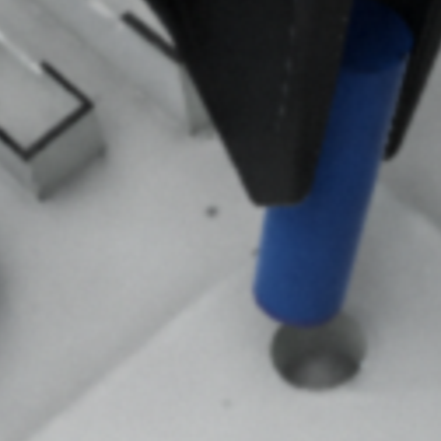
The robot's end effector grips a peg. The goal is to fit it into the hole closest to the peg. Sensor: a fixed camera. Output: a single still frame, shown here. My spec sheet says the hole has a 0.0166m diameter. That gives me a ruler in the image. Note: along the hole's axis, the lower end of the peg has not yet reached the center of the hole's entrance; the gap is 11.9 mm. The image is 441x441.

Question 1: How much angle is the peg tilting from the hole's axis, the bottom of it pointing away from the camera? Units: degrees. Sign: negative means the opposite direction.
-8
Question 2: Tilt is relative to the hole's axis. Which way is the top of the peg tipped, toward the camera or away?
away
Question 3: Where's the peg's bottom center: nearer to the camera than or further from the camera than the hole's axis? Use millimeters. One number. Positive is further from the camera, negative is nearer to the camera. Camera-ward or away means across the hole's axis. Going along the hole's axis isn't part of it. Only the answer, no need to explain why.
3.7
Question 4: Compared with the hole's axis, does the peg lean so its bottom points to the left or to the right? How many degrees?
12° left
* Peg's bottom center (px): (298, 293)
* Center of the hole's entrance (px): (318, 348)
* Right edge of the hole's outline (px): (366, 342)
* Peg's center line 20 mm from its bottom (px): (317, 202)
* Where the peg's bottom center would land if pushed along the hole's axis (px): (302, 332)
